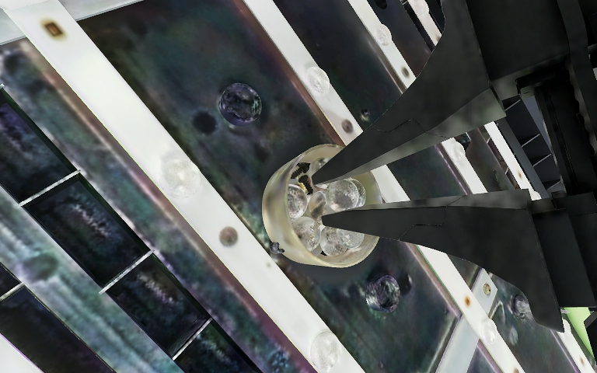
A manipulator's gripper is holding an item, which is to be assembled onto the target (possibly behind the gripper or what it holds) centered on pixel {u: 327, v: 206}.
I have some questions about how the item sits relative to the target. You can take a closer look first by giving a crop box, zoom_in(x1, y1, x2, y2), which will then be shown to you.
zoom_in(270, 150, 370, 250)
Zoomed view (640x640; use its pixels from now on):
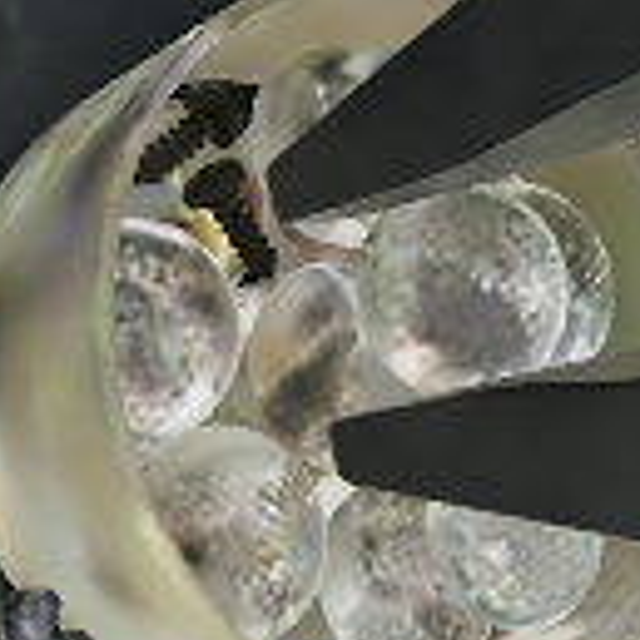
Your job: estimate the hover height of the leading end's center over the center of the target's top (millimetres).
8.3 mm
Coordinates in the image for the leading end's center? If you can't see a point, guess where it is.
[457, 291]
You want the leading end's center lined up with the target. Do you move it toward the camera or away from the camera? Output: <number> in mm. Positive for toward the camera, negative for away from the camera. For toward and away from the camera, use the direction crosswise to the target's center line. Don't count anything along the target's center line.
+2.7
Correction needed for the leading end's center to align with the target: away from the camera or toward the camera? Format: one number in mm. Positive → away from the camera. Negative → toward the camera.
-2.7
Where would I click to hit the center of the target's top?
[368, 360]
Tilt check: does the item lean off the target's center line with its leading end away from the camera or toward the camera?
Away
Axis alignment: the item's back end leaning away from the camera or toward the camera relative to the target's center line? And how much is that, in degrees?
Toward, 17°
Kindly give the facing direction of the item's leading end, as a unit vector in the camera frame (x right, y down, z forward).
[-0.25, 0.15, 0.96]
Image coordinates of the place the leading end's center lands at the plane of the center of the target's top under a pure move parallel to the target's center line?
[386, 311]
